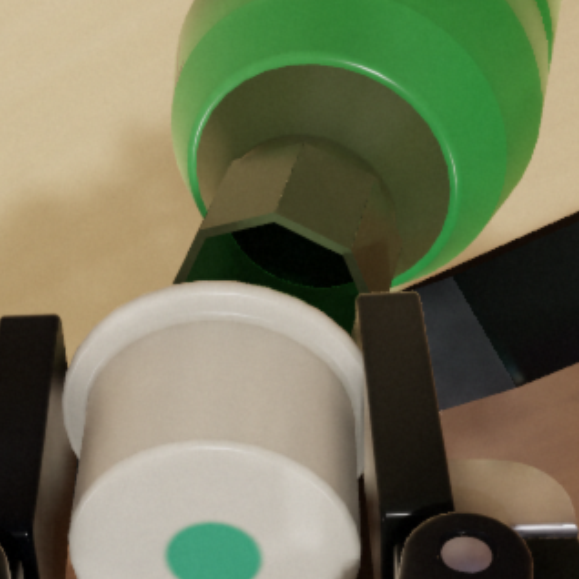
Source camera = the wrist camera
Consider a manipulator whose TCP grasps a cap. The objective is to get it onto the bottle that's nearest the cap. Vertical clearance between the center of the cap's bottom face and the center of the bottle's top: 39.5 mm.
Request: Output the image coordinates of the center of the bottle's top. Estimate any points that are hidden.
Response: [273, 304]

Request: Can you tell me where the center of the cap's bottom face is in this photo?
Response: [221, 405]

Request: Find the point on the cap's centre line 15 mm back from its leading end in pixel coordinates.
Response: [215, 499]

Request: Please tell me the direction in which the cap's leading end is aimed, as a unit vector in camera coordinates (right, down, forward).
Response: [0.07, -0.52, 0.85]

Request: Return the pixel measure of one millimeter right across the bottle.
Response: 7.4

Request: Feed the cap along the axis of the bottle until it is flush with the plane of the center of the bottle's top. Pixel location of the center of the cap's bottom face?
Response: [293, 226]

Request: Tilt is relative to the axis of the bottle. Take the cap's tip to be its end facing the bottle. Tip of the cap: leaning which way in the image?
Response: Left

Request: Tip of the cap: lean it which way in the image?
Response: Right

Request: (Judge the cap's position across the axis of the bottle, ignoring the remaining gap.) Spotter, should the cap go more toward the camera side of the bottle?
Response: No

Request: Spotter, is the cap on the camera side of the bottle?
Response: Yes
